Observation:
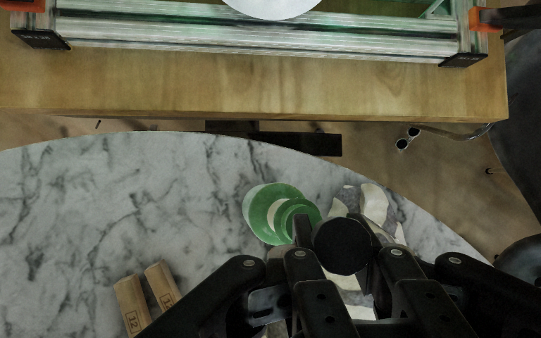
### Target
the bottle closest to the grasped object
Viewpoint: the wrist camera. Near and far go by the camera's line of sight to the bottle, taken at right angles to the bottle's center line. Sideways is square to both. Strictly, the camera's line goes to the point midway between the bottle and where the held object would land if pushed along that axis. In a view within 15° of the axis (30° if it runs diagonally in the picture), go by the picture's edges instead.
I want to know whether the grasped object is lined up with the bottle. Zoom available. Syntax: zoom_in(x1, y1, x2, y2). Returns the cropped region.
zoom_in(250, 180, 380, 310)
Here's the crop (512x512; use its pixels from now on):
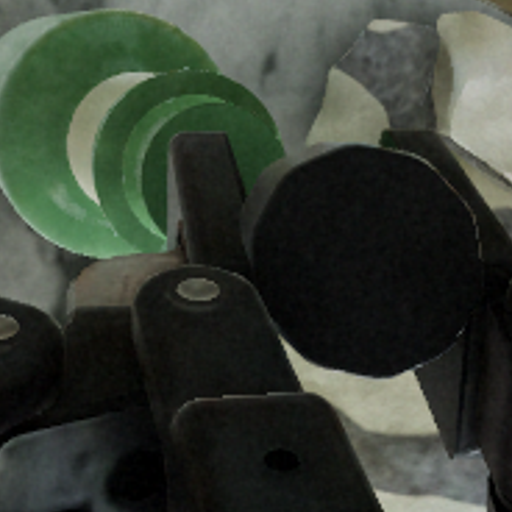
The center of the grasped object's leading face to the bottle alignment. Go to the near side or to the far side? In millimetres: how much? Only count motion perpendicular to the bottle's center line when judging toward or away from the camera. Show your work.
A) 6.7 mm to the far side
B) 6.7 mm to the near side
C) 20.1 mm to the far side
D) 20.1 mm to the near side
Leading end at (338,247), bottle at (216,179)
Gap along the axis ≈ 32.8 mm
Pushed straight on, it lands at (257,208)
Its miss has a component of 50.0 px to the far side
Scale that way ≈ 7.45 px/mm
Offset = 50.0 / 7.45 = 6.7 mm
So: B
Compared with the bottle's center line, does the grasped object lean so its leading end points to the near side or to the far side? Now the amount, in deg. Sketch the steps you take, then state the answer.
Leading end at (338,247)
10 mm back along its center line: (357,257)
If it were straight, that would be at (370,263)
The difference has a component of 14.2 px to the near side
At about 9.72 px/mm, that's 14.2 / 9.72 = 1.5 mm
Its rear end leans asin(1.5 / 10) = 9° that way, so its leading end points to the far side
So: far side, 9°
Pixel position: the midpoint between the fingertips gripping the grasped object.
(298,200)
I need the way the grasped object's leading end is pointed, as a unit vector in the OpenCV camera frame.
[0.01, 0.11, 0.99]
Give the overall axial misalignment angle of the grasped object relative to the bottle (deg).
8°
